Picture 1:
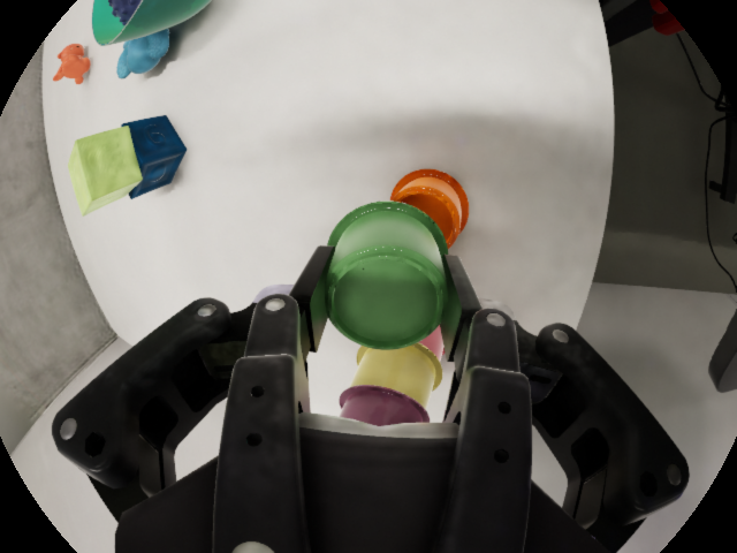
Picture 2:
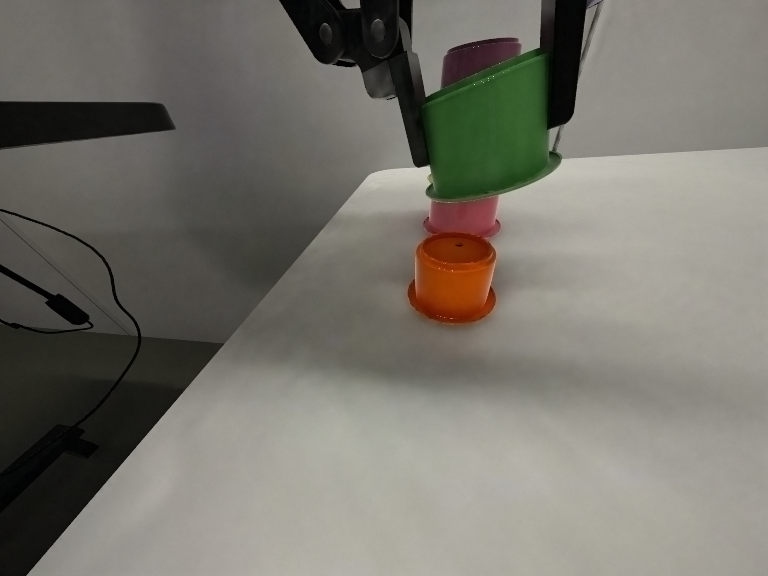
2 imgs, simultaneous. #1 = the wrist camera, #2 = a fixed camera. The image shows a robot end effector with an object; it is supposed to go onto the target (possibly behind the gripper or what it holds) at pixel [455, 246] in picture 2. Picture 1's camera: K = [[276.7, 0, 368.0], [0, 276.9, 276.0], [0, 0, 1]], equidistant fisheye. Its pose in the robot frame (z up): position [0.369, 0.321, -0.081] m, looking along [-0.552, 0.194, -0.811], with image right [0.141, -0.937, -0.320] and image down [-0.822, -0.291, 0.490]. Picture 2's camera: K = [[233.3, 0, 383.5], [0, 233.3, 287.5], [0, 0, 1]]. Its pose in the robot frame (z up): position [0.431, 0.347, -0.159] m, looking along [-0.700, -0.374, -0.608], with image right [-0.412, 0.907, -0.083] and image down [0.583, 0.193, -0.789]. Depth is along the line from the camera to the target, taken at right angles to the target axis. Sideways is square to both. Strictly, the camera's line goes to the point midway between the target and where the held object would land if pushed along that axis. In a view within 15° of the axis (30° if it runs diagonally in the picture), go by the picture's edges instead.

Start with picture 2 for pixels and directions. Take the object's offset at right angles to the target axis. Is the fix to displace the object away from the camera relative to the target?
No

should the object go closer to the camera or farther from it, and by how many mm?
closer to the camera, 8 mm

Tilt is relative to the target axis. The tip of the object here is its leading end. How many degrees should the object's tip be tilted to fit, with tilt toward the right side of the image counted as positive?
-14°

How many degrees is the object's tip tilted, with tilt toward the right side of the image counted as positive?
14°
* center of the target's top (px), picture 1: (421, 224)
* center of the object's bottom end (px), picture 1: (387, 259)
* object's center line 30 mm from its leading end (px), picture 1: (385, 297)
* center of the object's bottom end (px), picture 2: (486, 178)
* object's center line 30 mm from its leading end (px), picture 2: (479, 98)
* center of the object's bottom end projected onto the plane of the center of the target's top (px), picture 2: (475, 240)
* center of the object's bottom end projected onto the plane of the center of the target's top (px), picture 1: (402, 234)

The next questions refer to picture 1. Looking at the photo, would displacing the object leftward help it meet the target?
No
